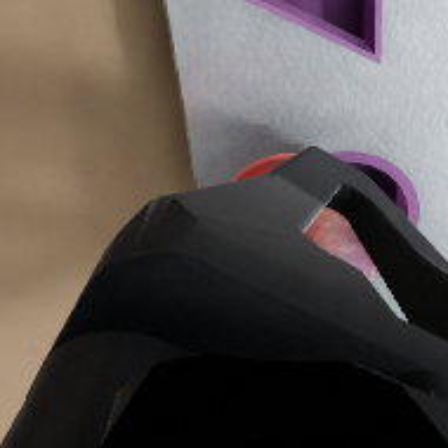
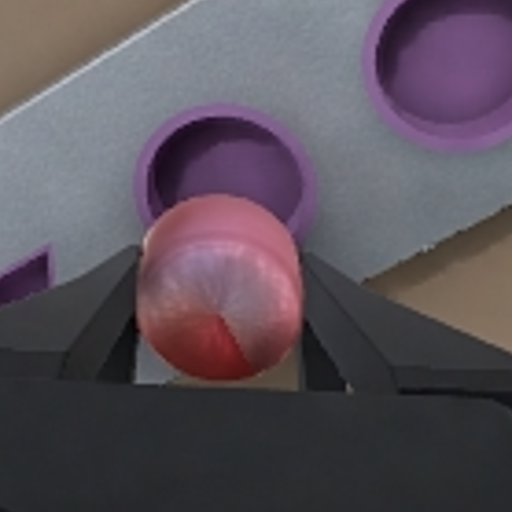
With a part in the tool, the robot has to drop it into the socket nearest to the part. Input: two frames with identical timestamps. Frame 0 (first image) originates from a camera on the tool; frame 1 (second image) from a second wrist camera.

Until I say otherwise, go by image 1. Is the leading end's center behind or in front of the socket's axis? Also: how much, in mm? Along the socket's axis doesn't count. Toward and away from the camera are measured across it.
In front, 9.4 mm
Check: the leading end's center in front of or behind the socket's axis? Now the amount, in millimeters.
In front, 9.4 mm
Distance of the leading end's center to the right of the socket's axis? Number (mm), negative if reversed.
-9.6
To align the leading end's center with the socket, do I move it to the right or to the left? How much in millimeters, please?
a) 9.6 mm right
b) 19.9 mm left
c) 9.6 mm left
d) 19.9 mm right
a
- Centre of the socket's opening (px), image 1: (338, 222)
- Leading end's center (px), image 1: (293, 217)
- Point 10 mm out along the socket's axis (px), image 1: (346, 248)
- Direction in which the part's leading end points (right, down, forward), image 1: [0.00, -0.53, 0.85]
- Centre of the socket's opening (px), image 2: (224, 192)
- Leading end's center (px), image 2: (219, 266)
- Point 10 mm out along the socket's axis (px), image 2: (221, 211)
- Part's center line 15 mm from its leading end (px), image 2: (218, 308)
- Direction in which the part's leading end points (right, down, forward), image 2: [0.03, -0.30, 0.95]
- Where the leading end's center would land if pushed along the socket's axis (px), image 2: (222, 252)
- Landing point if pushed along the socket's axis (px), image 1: (290, 200)
